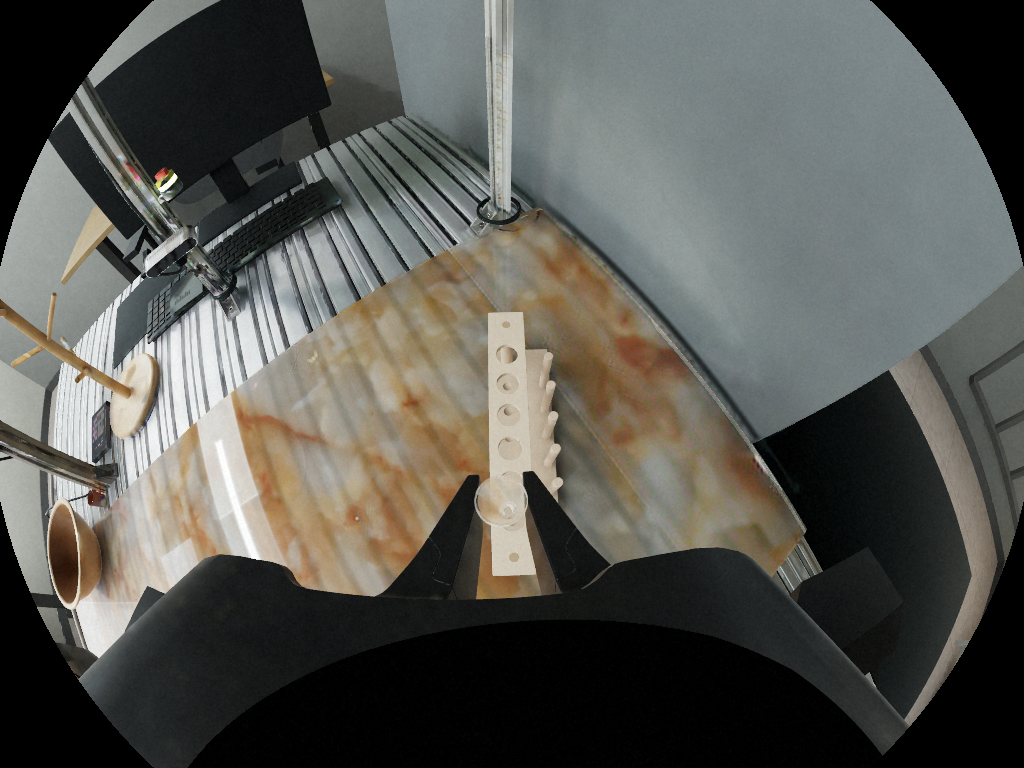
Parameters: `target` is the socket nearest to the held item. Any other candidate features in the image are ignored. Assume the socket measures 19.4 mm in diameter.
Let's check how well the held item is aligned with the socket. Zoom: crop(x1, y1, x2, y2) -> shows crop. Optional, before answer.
crop(460, 460, 560, 560)
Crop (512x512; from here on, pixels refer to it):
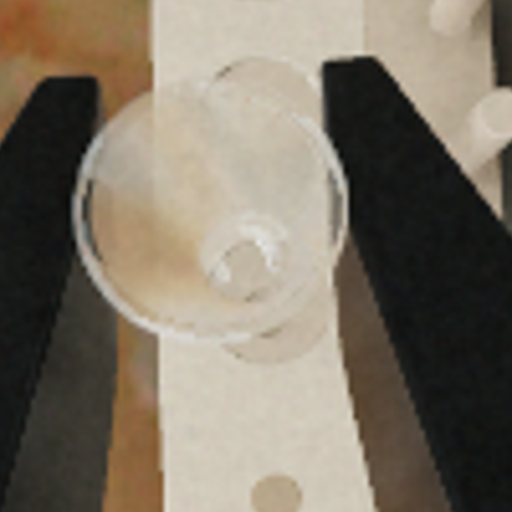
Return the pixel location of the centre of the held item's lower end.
(248, 258)
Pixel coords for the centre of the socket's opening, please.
(269, 300)
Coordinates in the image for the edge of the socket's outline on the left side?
(204, 300)
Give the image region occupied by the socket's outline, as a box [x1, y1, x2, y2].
[205, 238, 333, 363]
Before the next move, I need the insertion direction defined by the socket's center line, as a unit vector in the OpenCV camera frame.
[-0.01, 0.39, 0.92]
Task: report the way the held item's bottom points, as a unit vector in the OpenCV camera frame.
[0.00, 0.36, 0.93]
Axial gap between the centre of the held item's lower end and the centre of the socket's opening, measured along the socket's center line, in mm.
Unclear when looking along the axis: roughly 0 to 14 mm. A look from the side would settle it.
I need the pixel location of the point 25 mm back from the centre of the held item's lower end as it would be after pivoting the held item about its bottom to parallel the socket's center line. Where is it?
(248, 249)
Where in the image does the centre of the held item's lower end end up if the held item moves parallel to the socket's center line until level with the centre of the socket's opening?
(248, 259)
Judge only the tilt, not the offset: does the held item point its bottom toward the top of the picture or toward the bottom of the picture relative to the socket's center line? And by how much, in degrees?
2° up
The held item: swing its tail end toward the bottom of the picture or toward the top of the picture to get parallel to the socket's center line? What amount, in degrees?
2° up
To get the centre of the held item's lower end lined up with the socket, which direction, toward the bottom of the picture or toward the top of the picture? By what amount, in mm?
6.4 mm down
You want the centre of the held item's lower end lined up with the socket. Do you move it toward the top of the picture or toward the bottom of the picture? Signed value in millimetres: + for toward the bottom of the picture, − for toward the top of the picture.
6.4
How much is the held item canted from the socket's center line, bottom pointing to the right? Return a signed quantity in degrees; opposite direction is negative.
1
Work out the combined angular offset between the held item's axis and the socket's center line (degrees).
2
